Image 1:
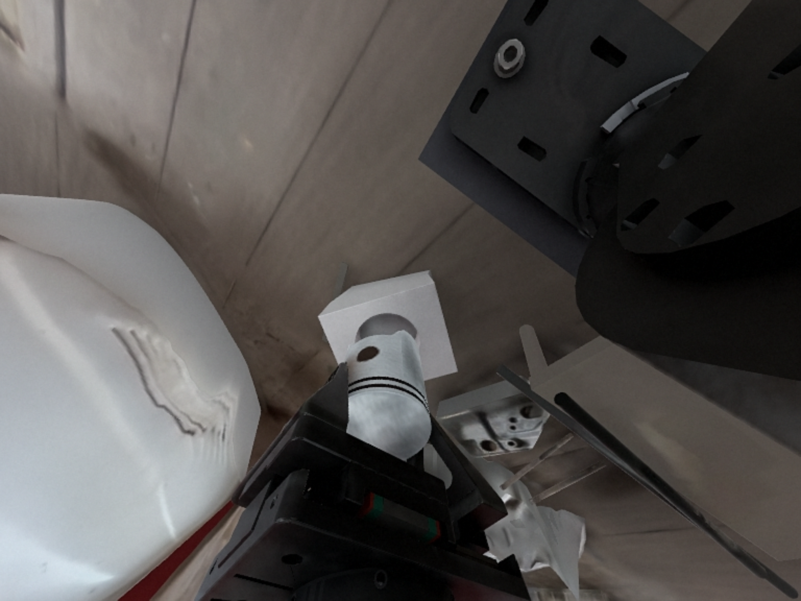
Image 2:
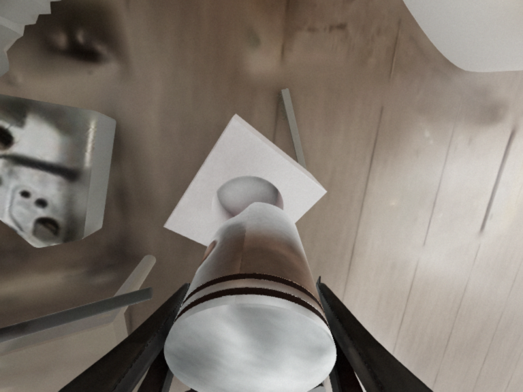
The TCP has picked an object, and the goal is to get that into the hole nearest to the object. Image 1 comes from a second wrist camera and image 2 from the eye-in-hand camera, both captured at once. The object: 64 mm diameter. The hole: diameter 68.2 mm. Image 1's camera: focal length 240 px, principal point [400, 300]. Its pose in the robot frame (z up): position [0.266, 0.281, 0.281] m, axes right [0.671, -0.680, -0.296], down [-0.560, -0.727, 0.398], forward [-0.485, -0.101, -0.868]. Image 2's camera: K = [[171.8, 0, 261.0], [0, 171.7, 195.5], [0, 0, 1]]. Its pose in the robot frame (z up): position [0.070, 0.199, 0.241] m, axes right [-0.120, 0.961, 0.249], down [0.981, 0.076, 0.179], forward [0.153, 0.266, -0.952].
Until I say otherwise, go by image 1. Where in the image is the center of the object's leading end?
[383, 355]

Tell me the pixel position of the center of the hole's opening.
[387, 343]

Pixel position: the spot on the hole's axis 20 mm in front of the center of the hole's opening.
[386, 353]

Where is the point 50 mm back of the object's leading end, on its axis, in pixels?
[380, 399]

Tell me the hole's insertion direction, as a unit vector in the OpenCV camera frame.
[-0.03, -0.28, 0.96]

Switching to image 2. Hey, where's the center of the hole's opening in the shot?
[248, 209]

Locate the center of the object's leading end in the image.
[256, 239]

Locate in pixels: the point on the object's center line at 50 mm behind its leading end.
[253, 300]

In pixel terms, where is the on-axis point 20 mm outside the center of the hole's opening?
[248, 221]

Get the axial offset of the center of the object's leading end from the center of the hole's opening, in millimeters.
37.3 mm

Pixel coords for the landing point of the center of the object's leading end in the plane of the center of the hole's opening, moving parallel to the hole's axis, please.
[254, 212]

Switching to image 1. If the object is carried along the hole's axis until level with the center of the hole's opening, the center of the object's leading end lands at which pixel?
[384, 337]

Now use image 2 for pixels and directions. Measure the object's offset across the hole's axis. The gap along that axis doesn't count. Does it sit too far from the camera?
Yes.

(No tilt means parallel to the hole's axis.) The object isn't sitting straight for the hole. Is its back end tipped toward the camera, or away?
Toward

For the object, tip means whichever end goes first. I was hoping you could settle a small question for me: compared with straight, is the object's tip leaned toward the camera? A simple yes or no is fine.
No

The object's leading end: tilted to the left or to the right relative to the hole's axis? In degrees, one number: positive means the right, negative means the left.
4.6

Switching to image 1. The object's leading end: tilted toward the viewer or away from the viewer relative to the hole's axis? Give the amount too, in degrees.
Toward, 7.5°

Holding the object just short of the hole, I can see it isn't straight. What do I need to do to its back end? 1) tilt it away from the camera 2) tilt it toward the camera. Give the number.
2
